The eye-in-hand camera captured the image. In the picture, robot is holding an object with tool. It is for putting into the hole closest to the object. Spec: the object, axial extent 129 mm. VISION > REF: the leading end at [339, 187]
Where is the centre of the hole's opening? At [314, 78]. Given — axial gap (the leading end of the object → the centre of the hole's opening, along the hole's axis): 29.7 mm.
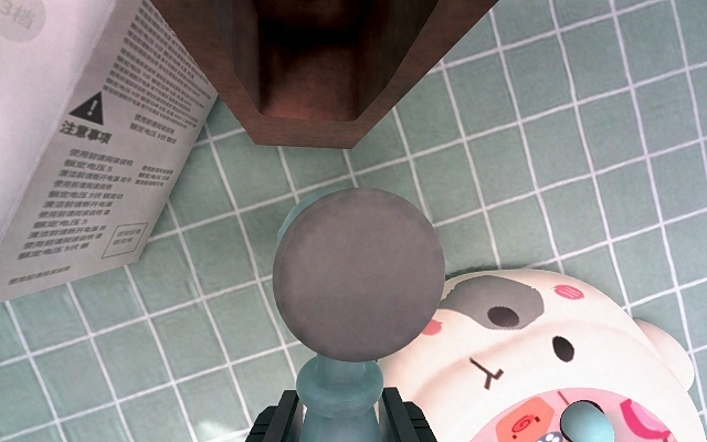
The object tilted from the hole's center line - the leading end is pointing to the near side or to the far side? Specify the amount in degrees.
0.7° to the near side
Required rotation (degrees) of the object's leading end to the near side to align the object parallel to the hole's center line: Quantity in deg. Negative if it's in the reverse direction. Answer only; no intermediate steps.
-0.7
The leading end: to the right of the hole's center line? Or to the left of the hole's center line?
Right
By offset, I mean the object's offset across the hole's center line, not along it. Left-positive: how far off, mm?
-7.4 mm
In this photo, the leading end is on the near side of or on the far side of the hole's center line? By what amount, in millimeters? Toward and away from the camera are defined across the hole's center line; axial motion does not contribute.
5.0 mm to the far side
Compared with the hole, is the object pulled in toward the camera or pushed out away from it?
Pushed out
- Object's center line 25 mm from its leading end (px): [339, 267]
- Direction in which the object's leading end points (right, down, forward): [0.01, -1.00, -0.08]
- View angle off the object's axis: 87.4°
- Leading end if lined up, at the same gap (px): [314, 185]
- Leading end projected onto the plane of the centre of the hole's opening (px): [340, 87]
